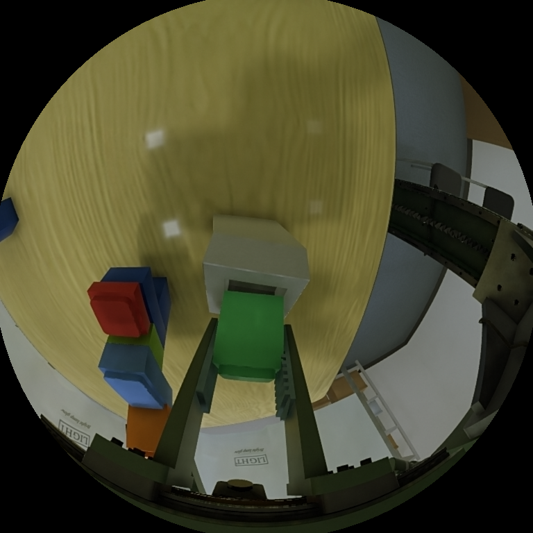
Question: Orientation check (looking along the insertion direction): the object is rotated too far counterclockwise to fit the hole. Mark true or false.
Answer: True

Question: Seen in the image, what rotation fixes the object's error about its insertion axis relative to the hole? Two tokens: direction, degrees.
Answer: clockwise 5

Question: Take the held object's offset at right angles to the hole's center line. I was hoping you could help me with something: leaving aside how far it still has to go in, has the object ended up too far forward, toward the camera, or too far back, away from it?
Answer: back

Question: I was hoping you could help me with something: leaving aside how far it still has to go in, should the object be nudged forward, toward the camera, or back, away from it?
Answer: forward
